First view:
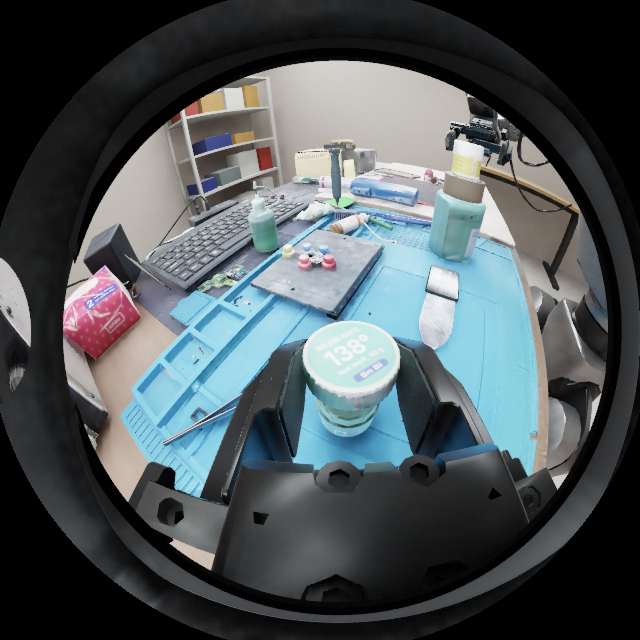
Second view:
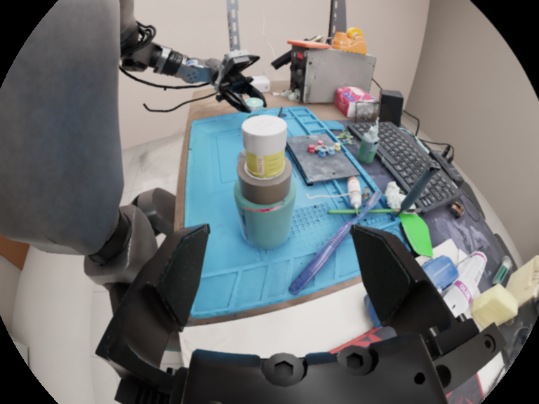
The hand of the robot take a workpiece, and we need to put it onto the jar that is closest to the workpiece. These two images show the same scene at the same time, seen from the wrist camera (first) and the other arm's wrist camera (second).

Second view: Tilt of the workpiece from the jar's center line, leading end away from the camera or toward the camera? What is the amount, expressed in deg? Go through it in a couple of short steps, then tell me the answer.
If it were straight, the workpiece would be seen about 68° from end-on
It's seen about 61° from end-on
Its top leans 68 - 61 = 7° toward the camera, so its leading end points away from the camera
So: 7 deg away
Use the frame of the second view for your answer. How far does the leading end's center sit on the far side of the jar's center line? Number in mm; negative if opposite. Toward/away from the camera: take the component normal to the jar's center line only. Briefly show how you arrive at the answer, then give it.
The second view: leading end at [253, 106], jar at [254, 117]
The first view: leading end at [350, 371], jar at [348, 390]
Let g be the gap along the axis, d the offset away from the second view's camera, and s the offset to the right in the second view
s ≈ -1.5 mm
In the second view it looks 22.6 mm out along the axis: 0.9 g + 0.43 d = 22.6
In the first view it looks 8.2 mm out along the axis: 0.43 g - 0.76 d + 0.48 s = 8.2
Solving: g = 24.2 mm, d = 1.9 mm
So: 1.9
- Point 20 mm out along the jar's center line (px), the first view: [350, 371]
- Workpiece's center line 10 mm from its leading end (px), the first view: [351, 355]
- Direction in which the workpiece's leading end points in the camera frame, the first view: [0.06, 0.78, 0.62]
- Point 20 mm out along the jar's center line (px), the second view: [254, 109]
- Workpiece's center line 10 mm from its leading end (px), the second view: [253, 102]
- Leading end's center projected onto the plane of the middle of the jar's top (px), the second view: [254, 117]
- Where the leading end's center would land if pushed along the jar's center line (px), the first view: [348, 395]
